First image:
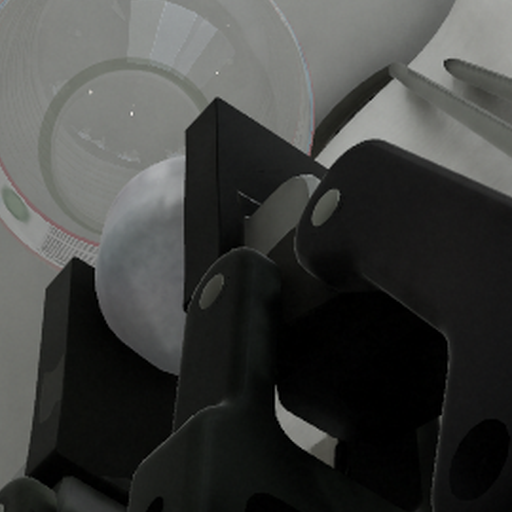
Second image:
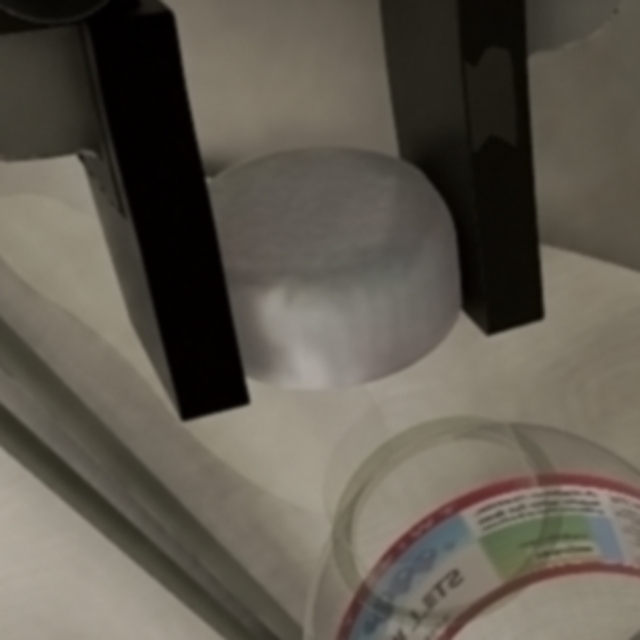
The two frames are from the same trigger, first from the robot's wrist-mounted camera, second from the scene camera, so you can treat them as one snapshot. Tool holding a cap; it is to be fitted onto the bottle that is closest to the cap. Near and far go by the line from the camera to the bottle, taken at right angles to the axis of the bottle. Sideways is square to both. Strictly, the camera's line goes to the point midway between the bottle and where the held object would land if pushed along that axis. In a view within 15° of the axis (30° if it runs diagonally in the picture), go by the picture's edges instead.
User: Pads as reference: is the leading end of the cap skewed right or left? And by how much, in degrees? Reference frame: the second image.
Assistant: Right, 1°

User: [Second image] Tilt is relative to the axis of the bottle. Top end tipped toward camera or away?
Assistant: away

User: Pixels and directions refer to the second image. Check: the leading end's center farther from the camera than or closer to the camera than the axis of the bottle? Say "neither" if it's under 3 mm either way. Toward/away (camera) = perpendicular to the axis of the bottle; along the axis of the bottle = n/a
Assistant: Farther

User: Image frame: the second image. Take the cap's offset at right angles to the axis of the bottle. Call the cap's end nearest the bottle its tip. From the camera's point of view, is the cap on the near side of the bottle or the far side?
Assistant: The far side.
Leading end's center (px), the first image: (206, 246)
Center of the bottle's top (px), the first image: (127, 159)
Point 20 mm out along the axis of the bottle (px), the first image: (122, 181)
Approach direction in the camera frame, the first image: [0.01, 0.01, 1.00]
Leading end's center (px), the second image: (328, 305)
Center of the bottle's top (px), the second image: (419, 471)
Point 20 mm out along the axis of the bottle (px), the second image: (357, 369)
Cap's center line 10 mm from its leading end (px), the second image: (317, 226)
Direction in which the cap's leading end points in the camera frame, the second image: [-0.03, 0.71, 0.70]
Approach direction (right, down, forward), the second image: [0.19, 0.49, 0.85]
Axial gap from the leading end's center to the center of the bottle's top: 13.8 mm
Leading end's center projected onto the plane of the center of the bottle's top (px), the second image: (371, 377)
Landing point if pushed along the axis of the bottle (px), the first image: (205, 227)

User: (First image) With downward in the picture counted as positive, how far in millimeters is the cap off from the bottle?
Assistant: +9.8 mm

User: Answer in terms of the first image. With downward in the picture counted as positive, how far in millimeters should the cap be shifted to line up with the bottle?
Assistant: -9.8 mm
